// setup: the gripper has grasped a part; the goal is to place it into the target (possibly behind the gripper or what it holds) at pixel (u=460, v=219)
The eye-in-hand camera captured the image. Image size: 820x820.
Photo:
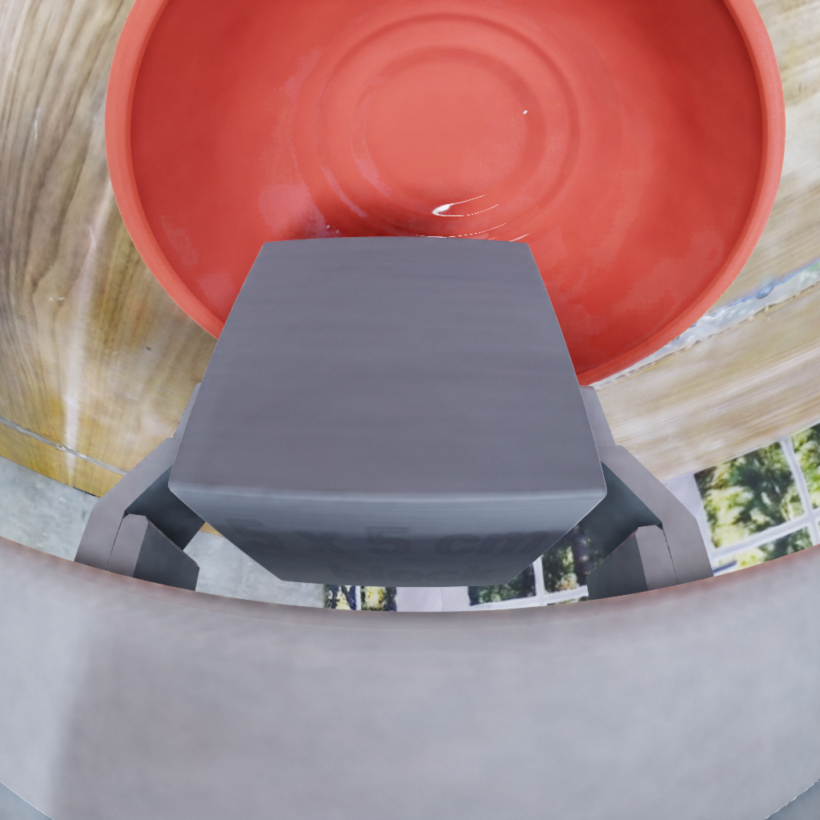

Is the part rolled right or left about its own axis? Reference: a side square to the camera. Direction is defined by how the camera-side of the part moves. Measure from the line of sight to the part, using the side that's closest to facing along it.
Left

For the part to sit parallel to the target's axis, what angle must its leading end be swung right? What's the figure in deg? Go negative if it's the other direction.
+1

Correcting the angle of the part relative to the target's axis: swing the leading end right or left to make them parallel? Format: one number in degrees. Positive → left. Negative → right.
-1

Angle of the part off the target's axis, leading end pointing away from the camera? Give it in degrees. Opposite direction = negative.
+5

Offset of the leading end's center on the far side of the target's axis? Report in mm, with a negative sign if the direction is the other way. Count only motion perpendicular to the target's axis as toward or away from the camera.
+24.2

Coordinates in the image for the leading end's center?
x=396, y=332

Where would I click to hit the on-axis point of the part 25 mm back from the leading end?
x=392, y=419

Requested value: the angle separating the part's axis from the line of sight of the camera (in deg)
44

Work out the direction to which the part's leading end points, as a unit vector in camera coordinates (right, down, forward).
[0.00, -0.82, 0.58]

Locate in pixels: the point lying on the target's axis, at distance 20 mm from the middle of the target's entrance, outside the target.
x=468, y=278

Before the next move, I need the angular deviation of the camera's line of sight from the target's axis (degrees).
33

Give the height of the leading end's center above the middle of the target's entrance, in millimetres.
11.3

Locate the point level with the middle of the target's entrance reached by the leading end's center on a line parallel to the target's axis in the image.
x=397, y=299

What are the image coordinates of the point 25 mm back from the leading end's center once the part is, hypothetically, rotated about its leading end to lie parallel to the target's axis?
x=391, y=424
